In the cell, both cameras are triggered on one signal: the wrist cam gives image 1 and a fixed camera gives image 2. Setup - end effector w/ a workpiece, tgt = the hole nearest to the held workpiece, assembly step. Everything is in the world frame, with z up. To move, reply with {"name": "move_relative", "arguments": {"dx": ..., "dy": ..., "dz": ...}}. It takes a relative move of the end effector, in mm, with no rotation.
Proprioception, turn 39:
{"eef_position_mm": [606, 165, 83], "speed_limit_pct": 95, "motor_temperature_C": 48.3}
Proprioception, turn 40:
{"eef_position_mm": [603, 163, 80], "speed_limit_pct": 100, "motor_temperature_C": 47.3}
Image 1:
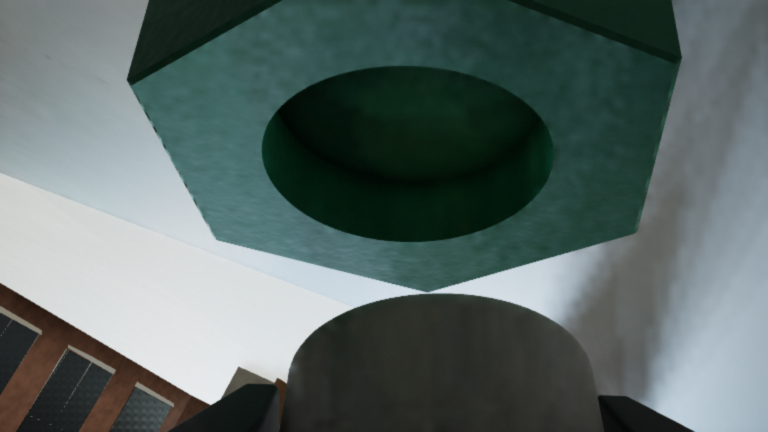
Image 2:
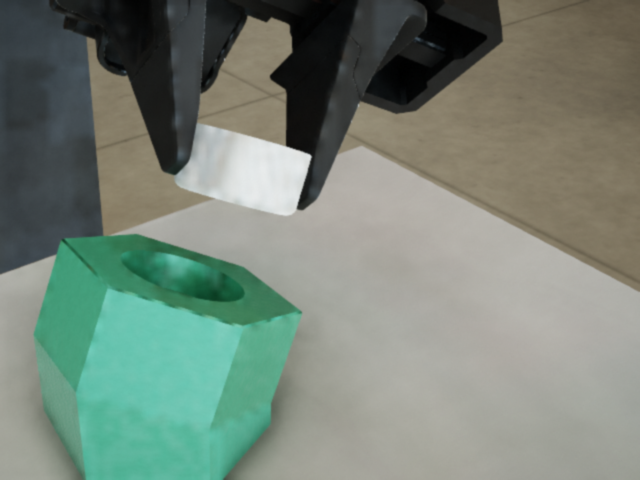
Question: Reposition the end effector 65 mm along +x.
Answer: {"name": "move_relative", "arguments": {"dx": 65, "dy": 0, "dz": 0}}
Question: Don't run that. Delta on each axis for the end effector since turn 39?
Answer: [-3, -2, -3]
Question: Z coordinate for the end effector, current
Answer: 80 mm
